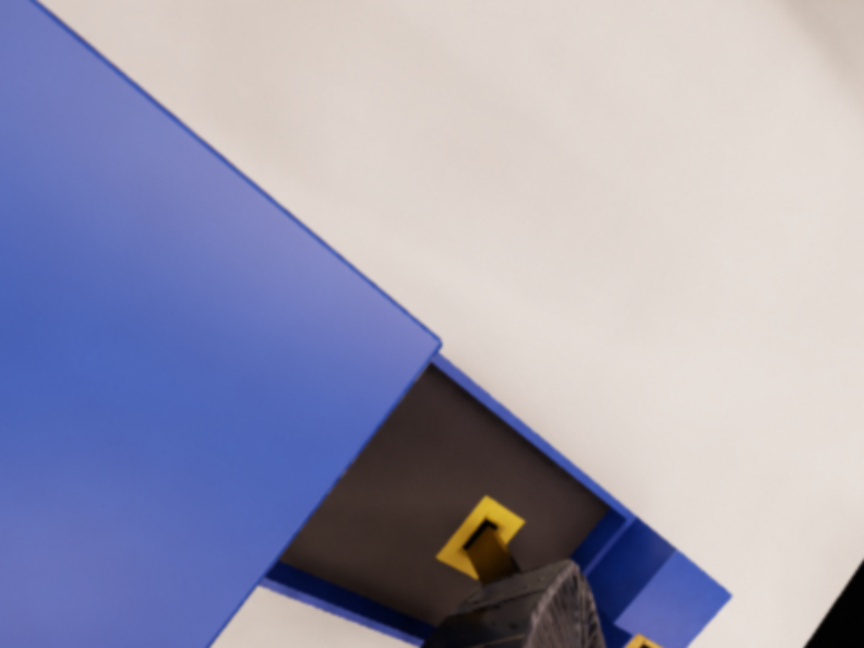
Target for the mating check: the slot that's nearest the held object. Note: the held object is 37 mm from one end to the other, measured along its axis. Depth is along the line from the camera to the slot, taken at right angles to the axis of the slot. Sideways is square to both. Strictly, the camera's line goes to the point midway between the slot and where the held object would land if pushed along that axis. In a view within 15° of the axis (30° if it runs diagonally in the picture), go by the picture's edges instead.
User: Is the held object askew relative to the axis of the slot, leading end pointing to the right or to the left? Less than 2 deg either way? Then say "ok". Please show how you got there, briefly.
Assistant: Leading end at (481,541)
10 mm back along its center line: (490,558)
If it were straight, that would be at (490,558)
The difference has a component of 0.0 px to the right
At about 3.29 px/mm, that's 0.0 / 3.29 = 0.0 mm
Its rear end leans asin(0.0 / 10) = 0° that way
=> ok

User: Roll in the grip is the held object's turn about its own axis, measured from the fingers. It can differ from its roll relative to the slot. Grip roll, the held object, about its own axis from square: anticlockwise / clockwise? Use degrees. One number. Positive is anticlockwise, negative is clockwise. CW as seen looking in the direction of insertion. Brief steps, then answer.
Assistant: Across its leading end, its midline runs from (470,554) to (493,528)
Square in the fingers, that would run from (467,552) to (495,531)
So it's rolled about 14° anticlockwise
=> 14
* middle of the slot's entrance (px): (481,539)
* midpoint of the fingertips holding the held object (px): (538,582)

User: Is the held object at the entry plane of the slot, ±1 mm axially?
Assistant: yes
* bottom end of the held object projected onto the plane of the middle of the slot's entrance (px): (481,540)
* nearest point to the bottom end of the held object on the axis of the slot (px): (482,540)
